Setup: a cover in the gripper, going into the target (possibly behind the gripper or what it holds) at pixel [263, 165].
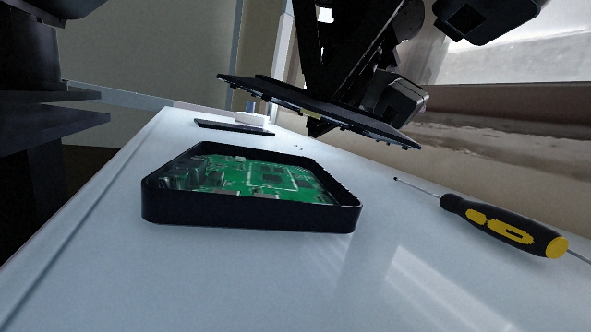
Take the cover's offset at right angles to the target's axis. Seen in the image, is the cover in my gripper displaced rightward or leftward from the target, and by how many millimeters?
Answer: Rightward, 32.1 mm
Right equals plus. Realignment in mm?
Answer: -32.1 mm
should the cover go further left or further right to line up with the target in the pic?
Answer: further left
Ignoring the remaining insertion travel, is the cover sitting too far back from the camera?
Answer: Yes.
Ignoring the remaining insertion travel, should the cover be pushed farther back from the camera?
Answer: No.
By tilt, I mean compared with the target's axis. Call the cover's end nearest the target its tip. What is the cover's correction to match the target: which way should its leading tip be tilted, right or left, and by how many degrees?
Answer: Right, 7 degrees
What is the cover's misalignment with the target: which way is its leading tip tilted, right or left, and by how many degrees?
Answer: Left, 7 degrees
